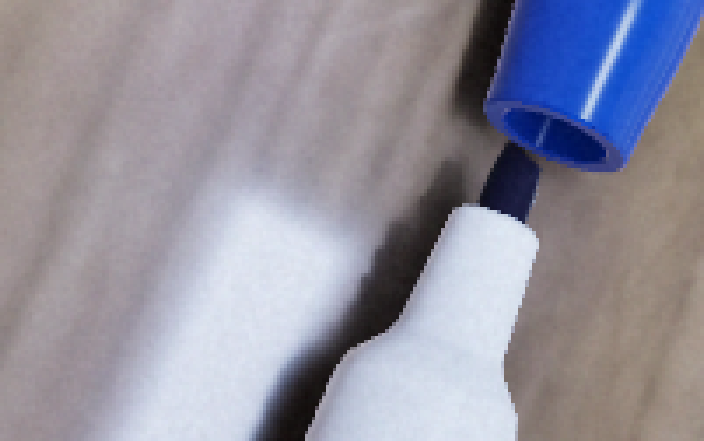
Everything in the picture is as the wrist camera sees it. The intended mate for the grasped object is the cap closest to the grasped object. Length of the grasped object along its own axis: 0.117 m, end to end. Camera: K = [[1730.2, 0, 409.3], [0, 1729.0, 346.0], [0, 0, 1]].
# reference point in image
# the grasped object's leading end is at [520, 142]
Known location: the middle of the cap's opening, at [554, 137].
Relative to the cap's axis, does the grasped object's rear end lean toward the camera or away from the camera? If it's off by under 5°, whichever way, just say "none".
none
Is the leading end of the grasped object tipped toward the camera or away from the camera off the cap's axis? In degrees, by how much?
1° away
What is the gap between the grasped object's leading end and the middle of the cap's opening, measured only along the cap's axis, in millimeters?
3
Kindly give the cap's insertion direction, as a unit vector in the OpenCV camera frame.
[0.38, -0.91, 0.18]
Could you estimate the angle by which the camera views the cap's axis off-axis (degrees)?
72
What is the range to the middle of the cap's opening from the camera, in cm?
17.2 cm
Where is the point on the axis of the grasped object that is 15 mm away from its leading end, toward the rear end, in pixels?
[464, 283]
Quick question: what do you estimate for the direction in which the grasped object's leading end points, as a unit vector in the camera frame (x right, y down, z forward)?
[0.37, -0.91, 0.20]
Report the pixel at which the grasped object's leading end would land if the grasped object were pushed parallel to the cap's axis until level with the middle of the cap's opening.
[532, 115]
